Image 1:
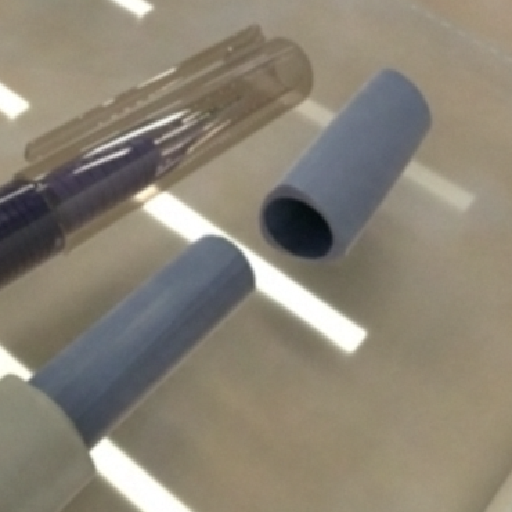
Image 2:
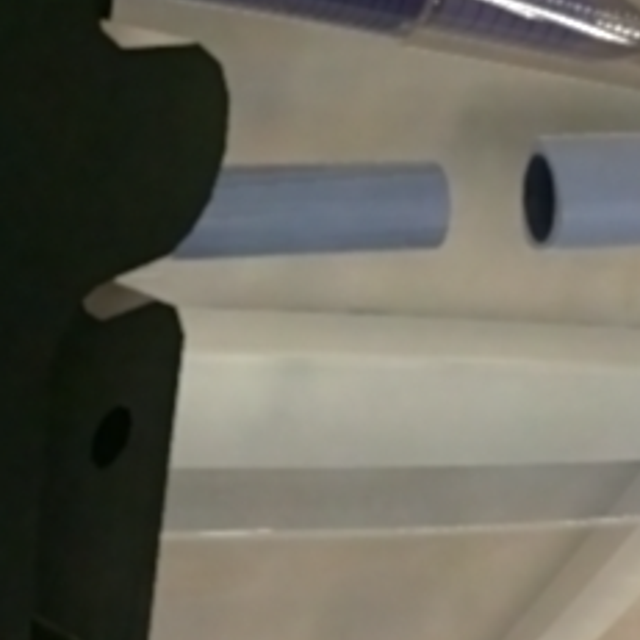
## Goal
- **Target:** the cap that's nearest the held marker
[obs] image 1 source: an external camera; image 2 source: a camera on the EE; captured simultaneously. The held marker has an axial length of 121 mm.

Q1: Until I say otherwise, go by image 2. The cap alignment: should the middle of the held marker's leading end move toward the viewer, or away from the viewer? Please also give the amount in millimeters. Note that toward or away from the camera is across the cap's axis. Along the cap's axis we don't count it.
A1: 4.8 mm away
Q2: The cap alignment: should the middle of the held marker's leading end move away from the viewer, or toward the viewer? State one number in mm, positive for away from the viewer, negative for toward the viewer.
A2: 4.8
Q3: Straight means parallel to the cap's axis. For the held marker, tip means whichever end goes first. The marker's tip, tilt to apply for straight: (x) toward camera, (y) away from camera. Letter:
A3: x
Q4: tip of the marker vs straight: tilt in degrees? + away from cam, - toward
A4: +7°
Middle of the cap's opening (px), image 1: (297, 228)
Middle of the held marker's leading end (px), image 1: (224, 267)
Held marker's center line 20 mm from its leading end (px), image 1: (105, 374)
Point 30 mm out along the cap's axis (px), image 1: (163, 400)
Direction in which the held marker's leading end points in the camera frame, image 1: [0.63, -0.56, 0.53]
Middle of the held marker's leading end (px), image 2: (432, 204)
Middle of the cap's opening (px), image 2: (538, 198)
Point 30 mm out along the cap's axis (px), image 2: (265, 209)
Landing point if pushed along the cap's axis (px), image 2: (555, 200)
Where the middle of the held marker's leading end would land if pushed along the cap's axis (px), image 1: (281, 198)
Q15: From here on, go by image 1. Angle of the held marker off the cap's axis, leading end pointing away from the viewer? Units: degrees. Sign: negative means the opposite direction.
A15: 3
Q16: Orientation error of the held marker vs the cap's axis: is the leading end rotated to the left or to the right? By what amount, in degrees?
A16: 7° right
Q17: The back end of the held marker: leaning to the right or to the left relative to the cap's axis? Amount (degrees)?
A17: 7° left
